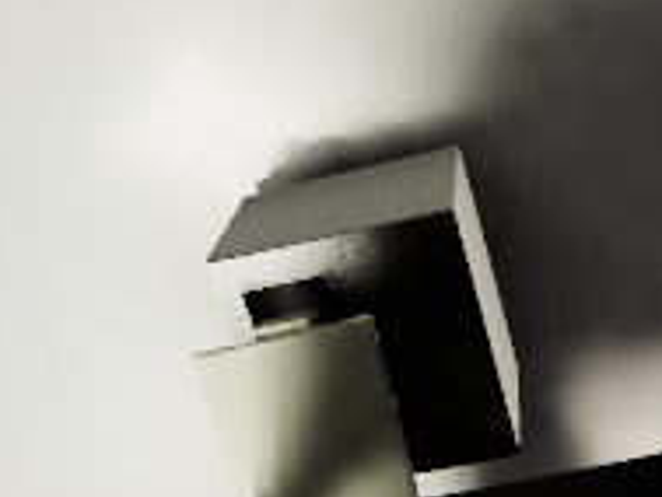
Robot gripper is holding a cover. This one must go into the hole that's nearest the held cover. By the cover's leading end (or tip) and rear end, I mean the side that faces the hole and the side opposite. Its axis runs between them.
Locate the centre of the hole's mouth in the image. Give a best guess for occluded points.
(291, 310)
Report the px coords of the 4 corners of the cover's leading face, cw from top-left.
(261, 319), (316, 307), (322, 327), (267, 339)
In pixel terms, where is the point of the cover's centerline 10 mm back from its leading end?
(283, 341)
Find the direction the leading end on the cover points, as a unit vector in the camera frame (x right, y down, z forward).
[0.10, -0.09, 0.99]
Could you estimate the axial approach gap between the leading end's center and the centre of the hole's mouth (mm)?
1 mm
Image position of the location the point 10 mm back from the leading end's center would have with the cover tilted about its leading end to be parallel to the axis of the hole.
(280, 353)
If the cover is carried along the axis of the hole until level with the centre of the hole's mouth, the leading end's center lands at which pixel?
(292, 320)
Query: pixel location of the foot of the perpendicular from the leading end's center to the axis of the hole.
(290, 313)
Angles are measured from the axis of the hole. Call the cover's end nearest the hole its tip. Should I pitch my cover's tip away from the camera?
No.
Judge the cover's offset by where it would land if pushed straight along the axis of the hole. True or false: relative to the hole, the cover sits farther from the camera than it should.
True
